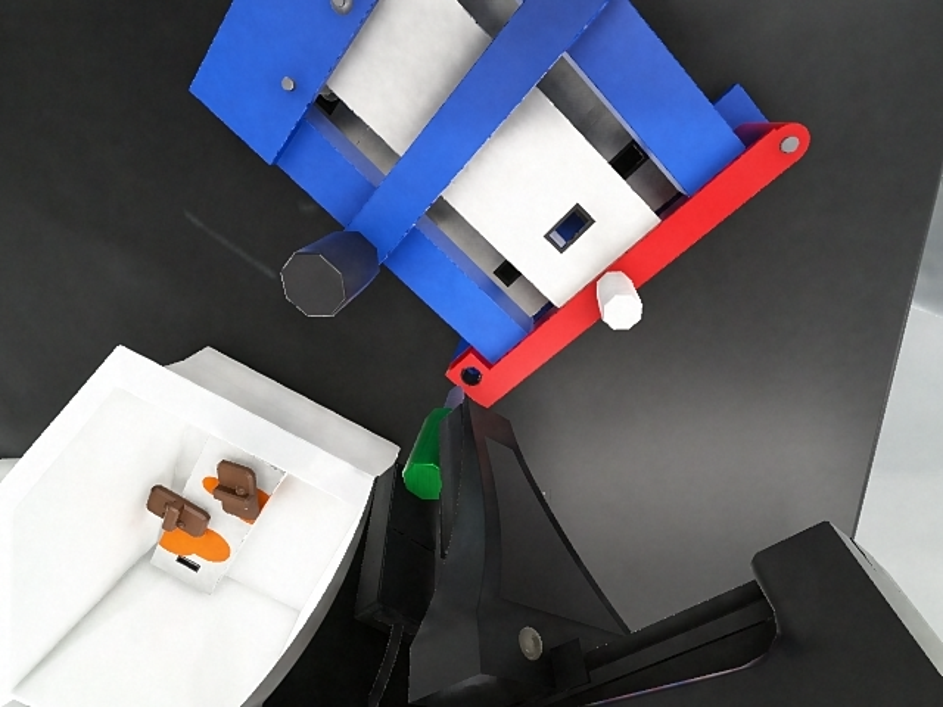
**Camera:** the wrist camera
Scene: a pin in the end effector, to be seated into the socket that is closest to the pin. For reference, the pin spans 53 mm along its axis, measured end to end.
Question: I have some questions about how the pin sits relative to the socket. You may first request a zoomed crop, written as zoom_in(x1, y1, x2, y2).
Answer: zoom_in(380, 300, 530, 450)
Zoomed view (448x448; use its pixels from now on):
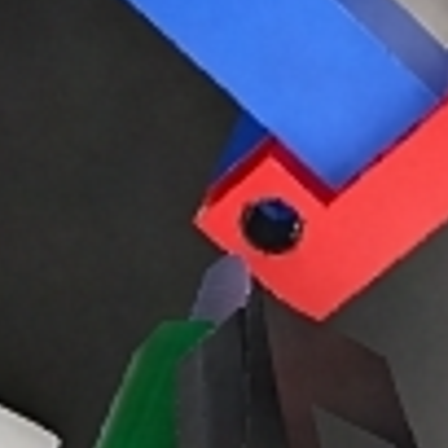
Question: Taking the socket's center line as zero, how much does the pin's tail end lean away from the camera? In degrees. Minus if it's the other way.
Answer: +0.2
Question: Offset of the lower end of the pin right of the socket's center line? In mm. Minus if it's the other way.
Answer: -3.0
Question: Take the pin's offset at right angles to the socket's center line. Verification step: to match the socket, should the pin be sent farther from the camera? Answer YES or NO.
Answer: YES
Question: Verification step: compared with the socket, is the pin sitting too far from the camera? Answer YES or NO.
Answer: NO
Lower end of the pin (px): (235, 261)
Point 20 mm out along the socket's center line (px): (246, 300)
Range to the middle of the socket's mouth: 20.1 cm
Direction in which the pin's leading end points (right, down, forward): [0.15, -0.45, 0.88]
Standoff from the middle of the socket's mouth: 19.5 mm
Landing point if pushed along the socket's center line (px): (260, 191)
